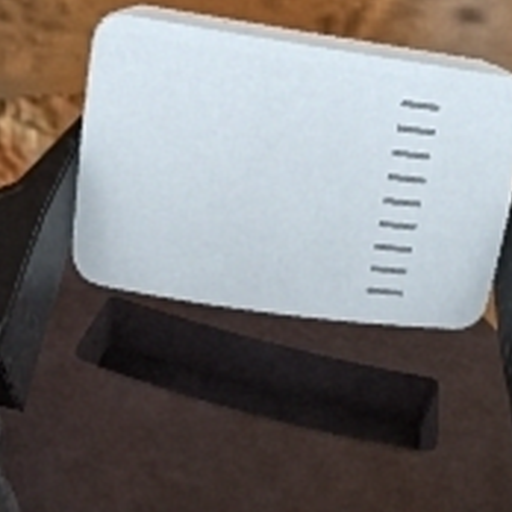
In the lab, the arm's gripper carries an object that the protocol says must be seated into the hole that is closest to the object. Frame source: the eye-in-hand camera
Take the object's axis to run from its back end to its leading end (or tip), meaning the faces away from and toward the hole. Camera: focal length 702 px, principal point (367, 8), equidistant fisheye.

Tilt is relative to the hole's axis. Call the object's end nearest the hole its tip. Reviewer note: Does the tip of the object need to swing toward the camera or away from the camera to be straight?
The tip needs to swing 14.9° away from the camera.

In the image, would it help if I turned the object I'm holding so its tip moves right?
No

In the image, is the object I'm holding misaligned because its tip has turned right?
Yes

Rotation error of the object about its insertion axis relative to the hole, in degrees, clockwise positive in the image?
-10.7

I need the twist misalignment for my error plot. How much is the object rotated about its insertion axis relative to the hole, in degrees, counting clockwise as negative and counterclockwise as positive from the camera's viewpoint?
10.7°

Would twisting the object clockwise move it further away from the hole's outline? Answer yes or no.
No
